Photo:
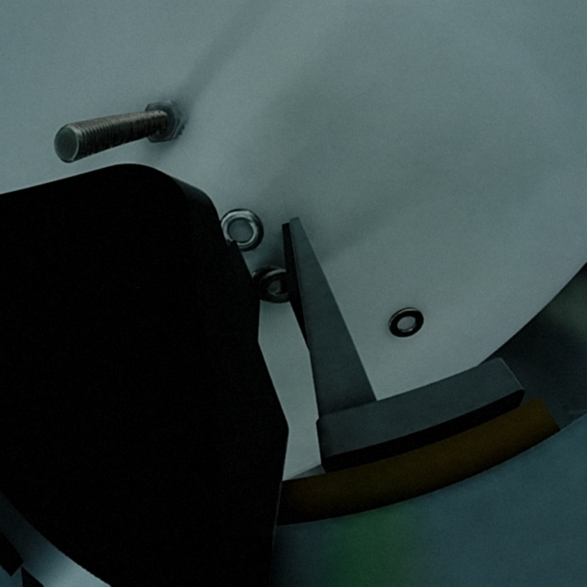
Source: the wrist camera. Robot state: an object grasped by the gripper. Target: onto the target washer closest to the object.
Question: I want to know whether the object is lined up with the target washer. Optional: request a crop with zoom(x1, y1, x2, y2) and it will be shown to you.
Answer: zoom(220, 210, 340, 330)
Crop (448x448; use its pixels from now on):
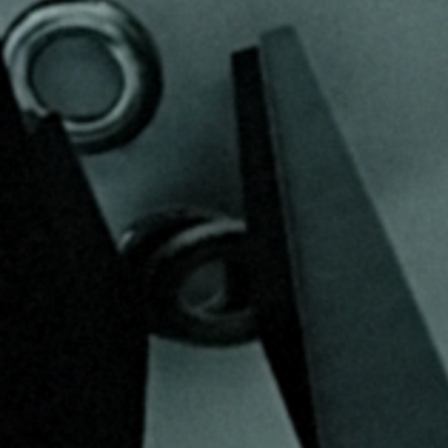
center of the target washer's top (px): [183, 280]
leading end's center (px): [224, 282]
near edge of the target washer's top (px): [191, 211]
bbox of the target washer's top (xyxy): [105, 212, 262, 344]
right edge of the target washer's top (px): [262, 290]
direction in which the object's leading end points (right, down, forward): [-0.14, -0.74, 0.66]
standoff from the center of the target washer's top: 9 mm
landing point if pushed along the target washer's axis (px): [228, 240]
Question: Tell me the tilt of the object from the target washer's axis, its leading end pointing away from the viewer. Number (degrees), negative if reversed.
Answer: -12
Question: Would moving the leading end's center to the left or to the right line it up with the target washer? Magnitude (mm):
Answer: 5 mm left
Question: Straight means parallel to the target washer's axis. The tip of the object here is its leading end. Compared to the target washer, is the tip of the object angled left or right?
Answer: Left.
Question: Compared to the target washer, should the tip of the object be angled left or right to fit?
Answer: Right.
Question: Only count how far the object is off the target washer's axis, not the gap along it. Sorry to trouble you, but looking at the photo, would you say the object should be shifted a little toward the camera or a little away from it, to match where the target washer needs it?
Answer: away
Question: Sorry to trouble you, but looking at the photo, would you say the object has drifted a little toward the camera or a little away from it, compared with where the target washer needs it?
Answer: toward
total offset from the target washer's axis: 8 mm
